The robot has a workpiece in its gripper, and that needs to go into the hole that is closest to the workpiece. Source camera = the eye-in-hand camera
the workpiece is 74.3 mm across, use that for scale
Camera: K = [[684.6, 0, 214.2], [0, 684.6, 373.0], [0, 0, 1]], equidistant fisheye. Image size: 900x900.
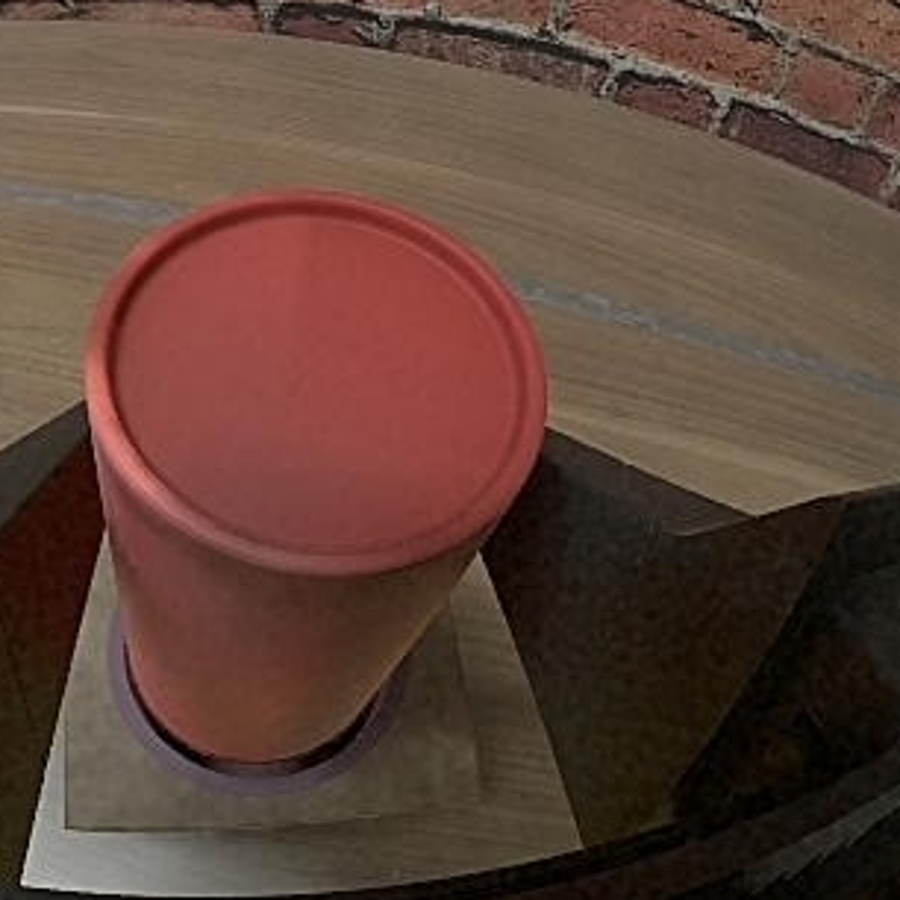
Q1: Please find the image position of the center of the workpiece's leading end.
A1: (257, 636)

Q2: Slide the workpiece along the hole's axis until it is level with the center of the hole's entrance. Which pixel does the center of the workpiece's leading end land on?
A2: (256, 644)

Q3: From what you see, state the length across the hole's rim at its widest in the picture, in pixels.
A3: 269 px

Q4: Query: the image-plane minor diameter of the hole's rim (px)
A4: 251 px

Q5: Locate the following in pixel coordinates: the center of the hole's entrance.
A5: (259, 645)

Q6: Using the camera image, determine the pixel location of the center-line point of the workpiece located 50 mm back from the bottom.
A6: (269, 586)

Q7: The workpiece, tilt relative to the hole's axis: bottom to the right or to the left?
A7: Left

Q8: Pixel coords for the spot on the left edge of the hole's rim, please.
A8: (125, 638)

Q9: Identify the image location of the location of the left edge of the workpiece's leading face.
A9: (127, 628)

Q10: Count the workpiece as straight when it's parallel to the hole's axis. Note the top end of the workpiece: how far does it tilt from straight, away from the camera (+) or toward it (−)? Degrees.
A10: -4°

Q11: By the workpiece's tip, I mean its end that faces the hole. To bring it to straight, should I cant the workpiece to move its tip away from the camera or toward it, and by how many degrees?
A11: Tip toward the camera, 4°
